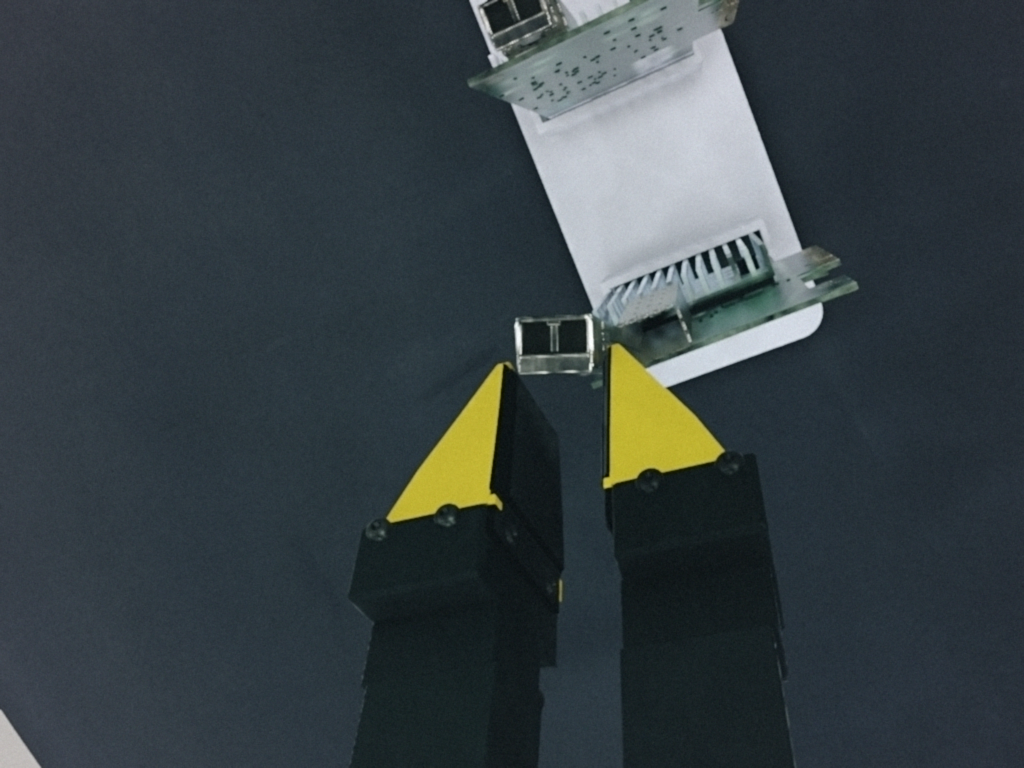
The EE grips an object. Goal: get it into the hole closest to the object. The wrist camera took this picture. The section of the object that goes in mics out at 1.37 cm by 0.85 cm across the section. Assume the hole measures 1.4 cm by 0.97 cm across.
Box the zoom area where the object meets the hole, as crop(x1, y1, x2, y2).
crop(500, 260, 740, 500)
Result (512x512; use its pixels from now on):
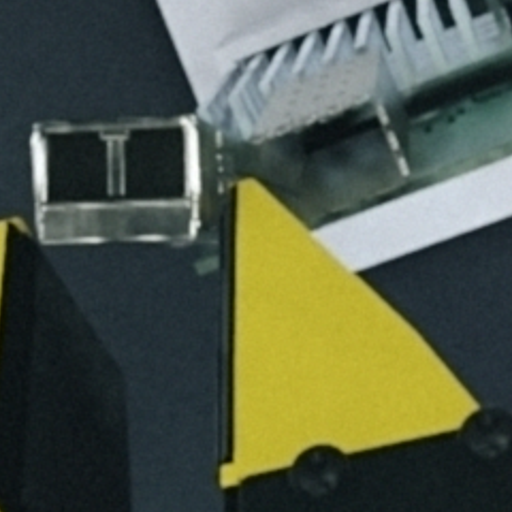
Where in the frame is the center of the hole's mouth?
(326,164)
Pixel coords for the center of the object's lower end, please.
(239,206)
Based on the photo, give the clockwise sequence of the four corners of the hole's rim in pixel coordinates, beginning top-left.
(249,146), (371,98), (405,182), (282,229)
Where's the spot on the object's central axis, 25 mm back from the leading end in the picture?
(193,193)
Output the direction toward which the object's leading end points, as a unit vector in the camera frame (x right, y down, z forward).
[0.28, 0.02, 0.96]
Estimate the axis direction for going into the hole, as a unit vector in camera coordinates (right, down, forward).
[0.19, -0.21, 0.96]
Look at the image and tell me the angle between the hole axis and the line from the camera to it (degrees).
10°
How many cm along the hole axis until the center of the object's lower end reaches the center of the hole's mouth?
Can't tell exactly from nearly end-on: roughly 0 to 1.3 cm. A look from the side would help.
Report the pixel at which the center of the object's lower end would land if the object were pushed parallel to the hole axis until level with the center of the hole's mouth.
(242,200)
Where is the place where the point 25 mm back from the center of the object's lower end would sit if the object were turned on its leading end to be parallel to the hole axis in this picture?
(217,255)
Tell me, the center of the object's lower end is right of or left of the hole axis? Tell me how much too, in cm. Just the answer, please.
Left, 0.9 cm
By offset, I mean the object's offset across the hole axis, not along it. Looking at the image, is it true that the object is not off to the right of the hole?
Yes
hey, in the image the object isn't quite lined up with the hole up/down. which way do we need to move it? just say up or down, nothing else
up
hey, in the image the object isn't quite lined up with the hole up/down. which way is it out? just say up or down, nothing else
down
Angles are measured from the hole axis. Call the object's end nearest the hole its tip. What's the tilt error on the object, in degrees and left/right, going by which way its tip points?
6° right
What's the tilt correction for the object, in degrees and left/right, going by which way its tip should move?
6° left
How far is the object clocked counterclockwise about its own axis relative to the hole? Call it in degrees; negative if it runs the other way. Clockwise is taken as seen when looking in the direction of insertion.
-19
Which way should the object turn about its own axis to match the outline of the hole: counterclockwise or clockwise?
Counterclockwise
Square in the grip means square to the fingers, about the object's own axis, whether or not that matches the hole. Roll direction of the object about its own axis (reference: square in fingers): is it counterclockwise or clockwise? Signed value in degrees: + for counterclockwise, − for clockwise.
-11
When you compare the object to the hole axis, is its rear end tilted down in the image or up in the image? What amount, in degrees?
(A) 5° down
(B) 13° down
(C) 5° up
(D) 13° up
D
